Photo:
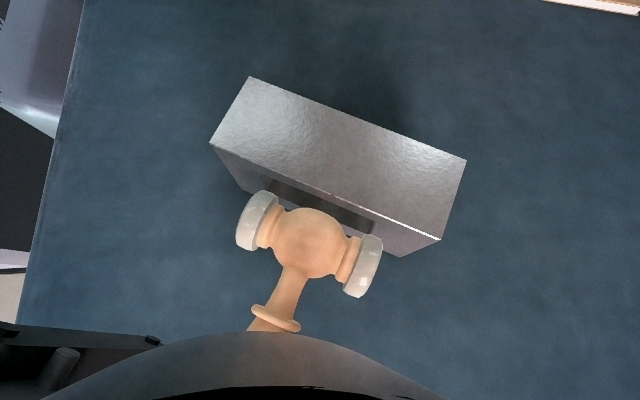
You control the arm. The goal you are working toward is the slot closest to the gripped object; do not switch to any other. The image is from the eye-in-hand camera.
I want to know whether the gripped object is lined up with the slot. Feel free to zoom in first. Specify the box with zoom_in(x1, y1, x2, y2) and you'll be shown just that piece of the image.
zoom_in(230, 130, 470, 370)
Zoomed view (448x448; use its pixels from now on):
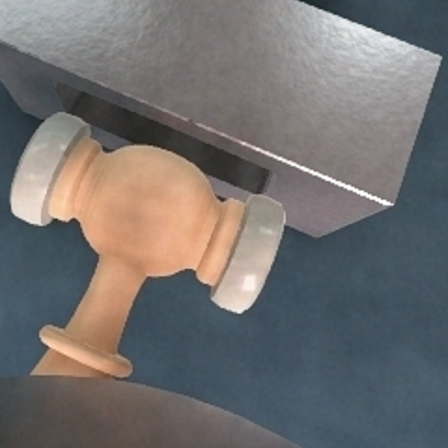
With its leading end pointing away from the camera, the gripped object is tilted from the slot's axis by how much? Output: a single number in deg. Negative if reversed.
2.7
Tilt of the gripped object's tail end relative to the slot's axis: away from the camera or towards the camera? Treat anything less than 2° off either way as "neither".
Towards
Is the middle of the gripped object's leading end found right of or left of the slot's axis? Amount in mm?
Right, 4 mm
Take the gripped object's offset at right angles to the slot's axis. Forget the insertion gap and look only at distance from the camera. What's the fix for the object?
Move it away from the camera.
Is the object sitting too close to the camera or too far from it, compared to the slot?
Too close
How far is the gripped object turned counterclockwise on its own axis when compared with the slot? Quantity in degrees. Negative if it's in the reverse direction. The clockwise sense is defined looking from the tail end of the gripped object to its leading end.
-1.2
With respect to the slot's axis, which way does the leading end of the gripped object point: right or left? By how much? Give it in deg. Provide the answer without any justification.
Left, 0.5°
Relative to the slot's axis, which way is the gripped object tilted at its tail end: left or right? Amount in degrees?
Right, 0.5°
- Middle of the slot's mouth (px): [162, 141]
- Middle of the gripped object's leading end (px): [171, 154]
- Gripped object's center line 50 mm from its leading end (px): [100, 315]
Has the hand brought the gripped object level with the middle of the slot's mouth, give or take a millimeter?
No
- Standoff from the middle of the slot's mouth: 6 mm
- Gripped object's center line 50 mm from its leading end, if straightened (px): [98, 314]
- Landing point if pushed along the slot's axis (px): [179, 137]
